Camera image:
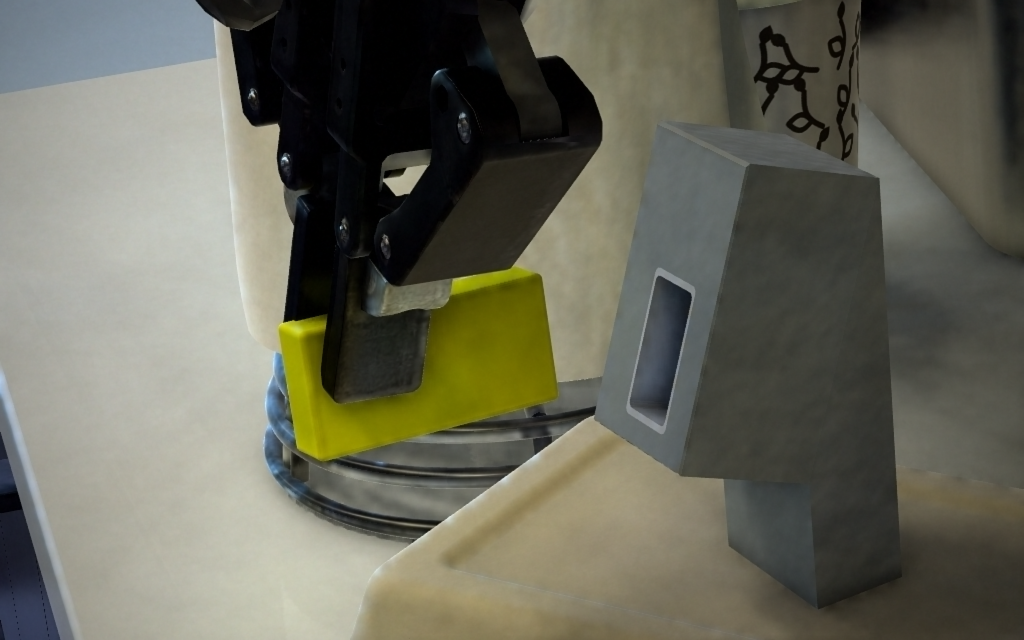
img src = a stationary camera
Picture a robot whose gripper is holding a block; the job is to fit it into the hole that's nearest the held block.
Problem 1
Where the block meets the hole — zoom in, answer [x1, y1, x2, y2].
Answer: [200, 70, 770, 640]
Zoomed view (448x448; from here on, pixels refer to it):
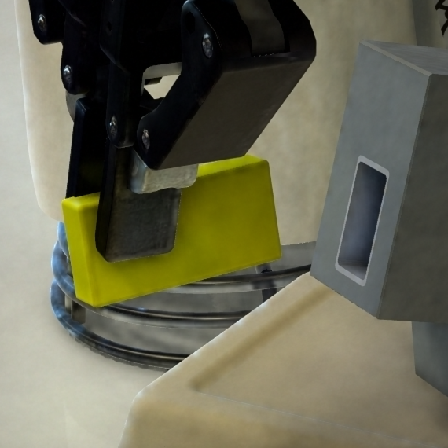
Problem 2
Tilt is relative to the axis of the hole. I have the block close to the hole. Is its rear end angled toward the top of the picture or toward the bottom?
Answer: Bottom
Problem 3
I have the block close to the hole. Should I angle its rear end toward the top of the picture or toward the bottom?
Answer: Top
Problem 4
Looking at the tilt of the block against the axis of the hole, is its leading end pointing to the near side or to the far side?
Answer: near side
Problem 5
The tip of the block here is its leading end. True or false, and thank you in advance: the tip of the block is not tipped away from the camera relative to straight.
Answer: True
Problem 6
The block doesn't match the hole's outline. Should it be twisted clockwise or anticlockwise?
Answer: clockwise
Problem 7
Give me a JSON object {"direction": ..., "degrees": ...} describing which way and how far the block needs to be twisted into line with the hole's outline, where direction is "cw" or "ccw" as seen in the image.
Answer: {"direction": "cw", "degrees": 8}
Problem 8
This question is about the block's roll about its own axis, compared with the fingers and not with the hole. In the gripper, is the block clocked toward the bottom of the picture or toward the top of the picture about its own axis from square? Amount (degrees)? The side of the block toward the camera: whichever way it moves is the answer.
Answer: 22 degrees up
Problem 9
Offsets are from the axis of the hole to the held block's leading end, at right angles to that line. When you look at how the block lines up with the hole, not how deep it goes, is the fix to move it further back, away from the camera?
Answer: No
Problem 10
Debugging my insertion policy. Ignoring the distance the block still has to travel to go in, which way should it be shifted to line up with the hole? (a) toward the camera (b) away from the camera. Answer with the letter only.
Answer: a
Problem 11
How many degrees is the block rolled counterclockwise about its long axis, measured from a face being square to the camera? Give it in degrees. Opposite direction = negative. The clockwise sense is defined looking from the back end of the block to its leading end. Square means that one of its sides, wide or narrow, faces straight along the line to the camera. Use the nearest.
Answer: -15
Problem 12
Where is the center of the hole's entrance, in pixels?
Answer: [361, 220]
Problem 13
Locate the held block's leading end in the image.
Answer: [265, 205]
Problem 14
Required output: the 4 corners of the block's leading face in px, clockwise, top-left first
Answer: [247, 152], [270, 159], [284, 259], [261, 250]
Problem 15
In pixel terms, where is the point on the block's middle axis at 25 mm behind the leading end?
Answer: [186, 226]
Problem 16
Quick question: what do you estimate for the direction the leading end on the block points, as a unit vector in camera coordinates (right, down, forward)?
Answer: [0.89, -0.23, 0.40]
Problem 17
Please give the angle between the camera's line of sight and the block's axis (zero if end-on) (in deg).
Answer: 66
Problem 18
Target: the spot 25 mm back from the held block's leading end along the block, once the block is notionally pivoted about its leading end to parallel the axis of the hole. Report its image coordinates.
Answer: [188, 199]
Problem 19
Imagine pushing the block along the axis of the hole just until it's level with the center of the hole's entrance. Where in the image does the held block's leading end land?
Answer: [360, 213]
